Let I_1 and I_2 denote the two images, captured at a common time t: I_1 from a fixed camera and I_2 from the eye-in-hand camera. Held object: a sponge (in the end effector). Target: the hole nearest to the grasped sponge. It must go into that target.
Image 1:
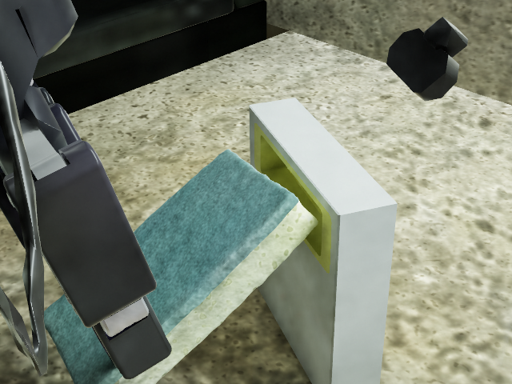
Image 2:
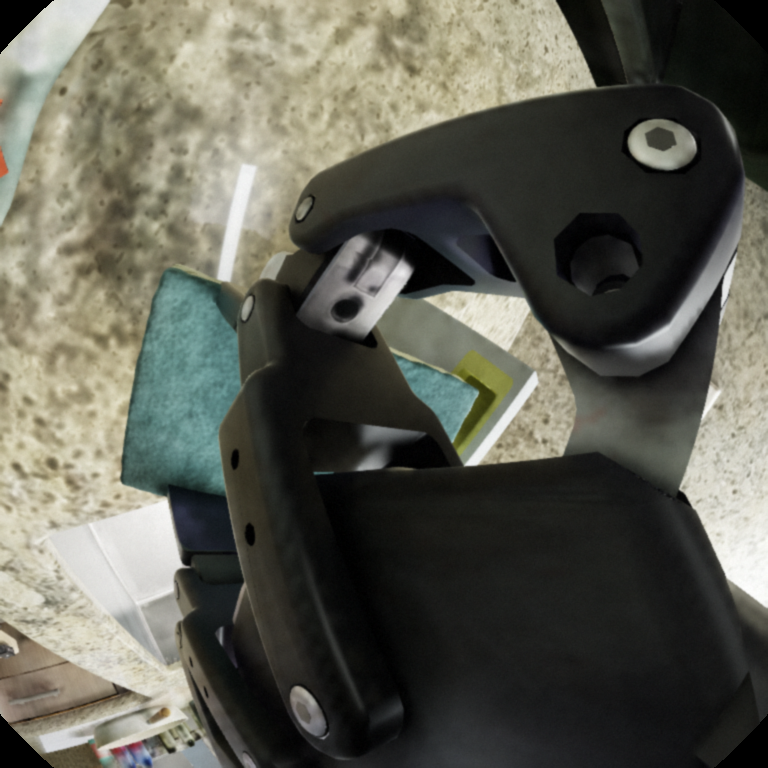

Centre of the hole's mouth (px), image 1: (288, 191)
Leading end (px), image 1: (271, 182)
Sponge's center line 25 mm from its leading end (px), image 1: (229, 221)
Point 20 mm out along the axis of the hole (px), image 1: (245, 199)
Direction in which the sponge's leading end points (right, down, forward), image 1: [0.73, -0.68, 0.13]
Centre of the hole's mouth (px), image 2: (428, 445)
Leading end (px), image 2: (431, 458)
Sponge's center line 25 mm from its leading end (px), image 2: (381, 446)
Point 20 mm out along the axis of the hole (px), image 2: (410, 443)
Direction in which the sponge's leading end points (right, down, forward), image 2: [0.84, 0.30, 0.46]
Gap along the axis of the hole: 8.5 mm
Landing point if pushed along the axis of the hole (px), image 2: (438, 458)
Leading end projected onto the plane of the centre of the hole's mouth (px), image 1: (289, 178)

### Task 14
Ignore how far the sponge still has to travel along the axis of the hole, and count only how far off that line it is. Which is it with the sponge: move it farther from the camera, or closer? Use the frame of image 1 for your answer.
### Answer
Move it farther from the camera, 5.2 mm.

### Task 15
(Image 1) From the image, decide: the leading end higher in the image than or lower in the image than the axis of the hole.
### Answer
Higher

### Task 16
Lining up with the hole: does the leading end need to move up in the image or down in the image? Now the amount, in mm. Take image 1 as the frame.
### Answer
Down, 5.5 mm

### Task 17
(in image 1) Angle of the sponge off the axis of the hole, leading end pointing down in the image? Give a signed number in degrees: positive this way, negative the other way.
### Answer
-32

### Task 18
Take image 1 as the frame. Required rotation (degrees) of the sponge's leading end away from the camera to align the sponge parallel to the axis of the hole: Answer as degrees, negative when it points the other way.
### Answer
7

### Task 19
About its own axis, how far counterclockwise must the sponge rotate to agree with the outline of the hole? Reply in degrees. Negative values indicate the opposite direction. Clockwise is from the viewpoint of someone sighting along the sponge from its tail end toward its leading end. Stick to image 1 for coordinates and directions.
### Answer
-8

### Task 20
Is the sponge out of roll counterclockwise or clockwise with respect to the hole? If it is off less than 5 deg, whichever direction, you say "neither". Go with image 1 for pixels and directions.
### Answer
Counterclockwise

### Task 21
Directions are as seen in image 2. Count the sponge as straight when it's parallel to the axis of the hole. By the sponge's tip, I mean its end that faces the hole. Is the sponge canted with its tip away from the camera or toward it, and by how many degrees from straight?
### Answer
Tip toward the camera, 32°

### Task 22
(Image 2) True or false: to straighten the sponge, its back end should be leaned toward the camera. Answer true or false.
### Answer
true
